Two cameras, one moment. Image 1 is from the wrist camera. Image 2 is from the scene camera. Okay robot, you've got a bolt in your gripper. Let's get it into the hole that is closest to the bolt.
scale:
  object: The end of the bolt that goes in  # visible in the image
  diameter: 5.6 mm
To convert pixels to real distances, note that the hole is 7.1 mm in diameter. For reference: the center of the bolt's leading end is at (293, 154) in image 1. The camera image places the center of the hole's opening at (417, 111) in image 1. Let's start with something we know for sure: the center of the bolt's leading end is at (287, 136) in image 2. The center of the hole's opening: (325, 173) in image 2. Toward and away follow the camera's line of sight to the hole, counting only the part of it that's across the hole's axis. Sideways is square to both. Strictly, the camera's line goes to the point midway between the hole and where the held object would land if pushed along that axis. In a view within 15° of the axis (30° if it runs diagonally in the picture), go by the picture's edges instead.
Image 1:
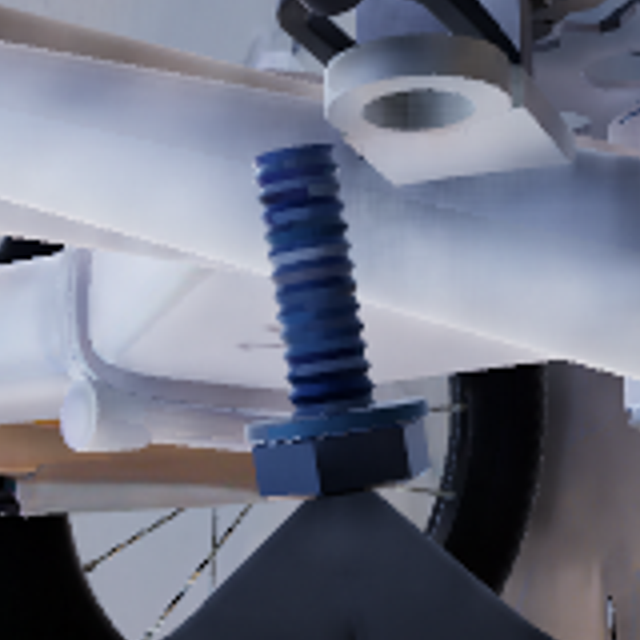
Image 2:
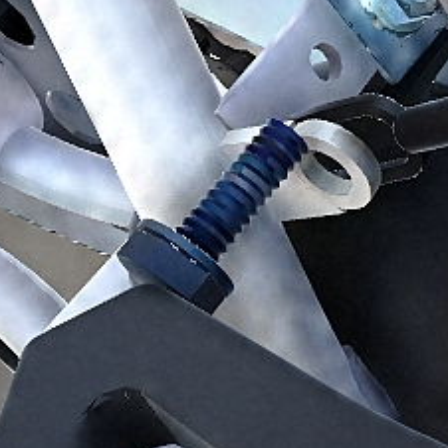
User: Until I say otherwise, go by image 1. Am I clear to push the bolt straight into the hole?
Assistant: Not yet. Swing the bolt's back end 9.2 deg to the left and 11.0 deg nearer to the camera, pivoting on its leading end. Shift the bolt 8.1 mm to the right and 0.6 mm nearer to the camera. Then slide it straight in.
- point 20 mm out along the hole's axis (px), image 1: (421, 416)
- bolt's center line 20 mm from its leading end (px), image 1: (342, 457)
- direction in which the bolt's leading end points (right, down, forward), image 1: [-0.15, -0.99, 0.06]
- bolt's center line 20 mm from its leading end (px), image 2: (171, 276)
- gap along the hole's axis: 2.6 mm
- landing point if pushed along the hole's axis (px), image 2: (299, 120)
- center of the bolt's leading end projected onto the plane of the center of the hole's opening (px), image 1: (293, 116)
